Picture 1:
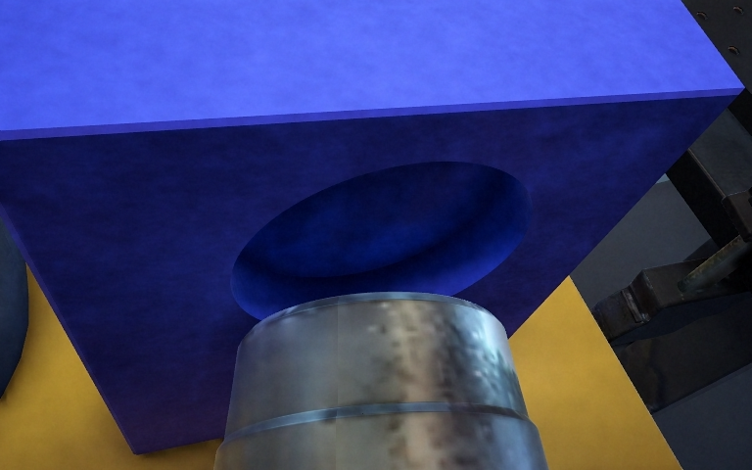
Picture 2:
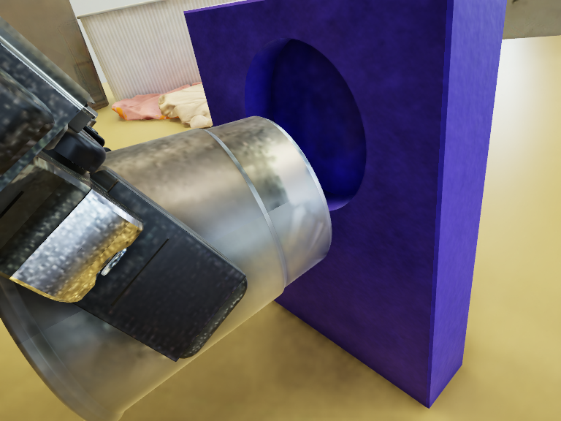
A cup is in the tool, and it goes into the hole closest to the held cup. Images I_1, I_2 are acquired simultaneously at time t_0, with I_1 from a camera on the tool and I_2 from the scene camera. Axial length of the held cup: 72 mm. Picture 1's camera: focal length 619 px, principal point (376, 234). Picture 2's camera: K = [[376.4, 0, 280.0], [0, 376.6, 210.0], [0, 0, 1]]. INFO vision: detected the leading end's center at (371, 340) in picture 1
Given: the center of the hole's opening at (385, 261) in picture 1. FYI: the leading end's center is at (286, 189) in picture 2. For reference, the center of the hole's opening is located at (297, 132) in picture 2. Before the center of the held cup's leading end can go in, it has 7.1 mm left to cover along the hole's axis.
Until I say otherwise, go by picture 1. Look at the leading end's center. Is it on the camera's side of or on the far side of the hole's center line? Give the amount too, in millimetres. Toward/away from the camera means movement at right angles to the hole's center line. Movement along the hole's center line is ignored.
15.5 mm to the far side
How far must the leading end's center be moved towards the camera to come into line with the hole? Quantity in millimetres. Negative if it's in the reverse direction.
15.5
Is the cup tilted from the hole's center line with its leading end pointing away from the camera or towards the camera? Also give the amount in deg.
1° towards
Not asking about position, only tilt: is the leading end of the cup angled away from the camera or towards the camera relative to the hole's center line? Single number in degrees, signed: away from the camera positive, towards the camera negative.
-1
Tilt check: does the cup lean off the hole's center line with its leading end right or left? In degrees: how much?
11° right
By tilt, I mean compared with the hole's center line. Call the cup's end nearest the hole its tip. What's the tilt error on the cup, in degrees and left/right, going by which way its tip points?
11° right
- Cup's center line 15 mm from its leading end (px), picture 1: (376, 423)
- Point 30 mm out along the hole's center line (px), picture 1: (438, 440)
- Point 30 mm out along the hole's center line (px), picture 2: (216, 171)
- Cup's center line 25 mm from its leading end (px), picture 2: (216, 226)
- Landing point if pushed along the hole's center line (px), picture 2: (302, 180)
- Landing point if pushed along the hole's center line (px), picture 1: (362, 305)
